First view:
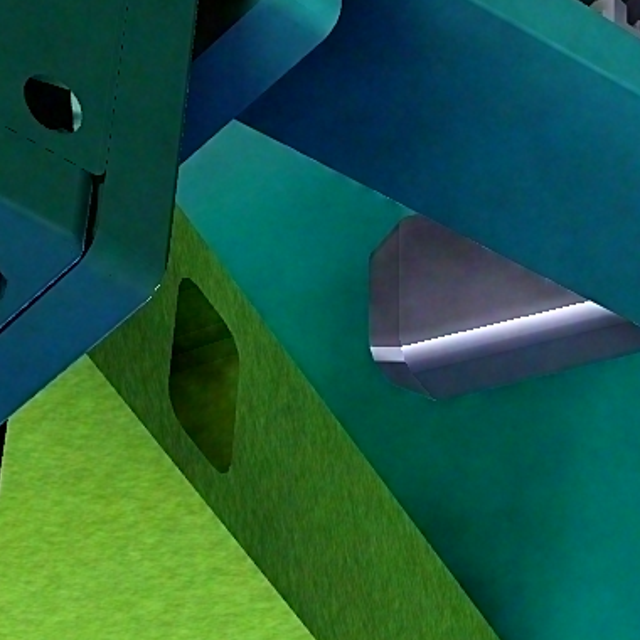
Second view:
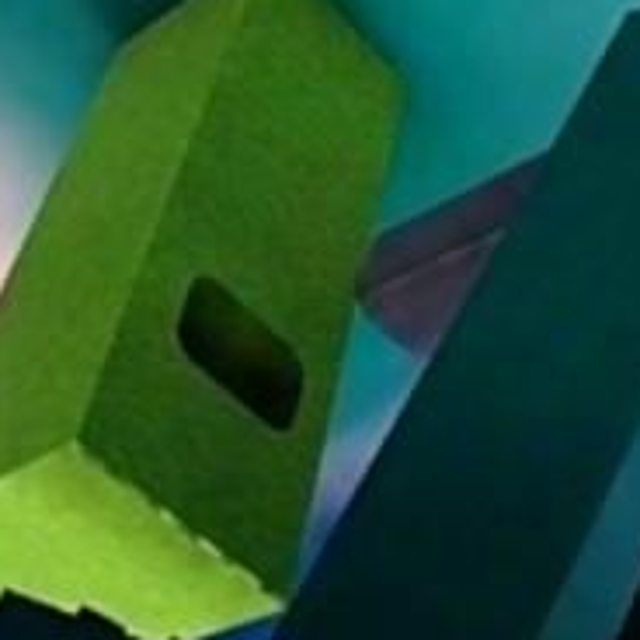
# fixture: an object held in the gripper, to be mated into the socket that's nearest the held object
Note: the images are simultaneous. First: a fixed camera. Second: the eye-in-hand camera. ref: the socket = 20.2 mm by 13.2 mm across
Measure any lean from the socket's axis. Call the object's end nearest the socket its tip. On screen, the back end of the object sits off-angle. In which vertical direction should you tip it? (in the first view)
Up

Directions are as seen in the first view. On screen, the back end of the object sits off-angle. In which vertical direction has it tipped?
Down

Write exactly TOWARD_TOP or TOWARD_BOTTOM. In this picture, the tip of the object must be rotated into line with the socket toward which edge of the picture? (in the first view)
TOWARD_BOTTOM

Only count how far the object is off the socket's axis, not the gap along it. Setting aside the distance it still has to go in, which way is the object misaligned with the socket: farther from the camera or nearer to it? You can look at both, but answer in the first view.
Nearer

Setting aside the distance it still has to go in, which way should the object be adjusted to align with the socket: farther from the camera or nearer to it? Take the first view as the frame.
Farther

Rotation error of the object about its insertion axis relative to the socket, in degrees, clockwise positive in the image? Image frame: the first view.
-10

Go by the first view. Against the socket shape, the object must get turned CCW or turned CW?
CW

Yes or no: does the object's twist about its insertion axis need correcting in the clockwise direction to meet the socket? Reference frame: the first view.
Yes
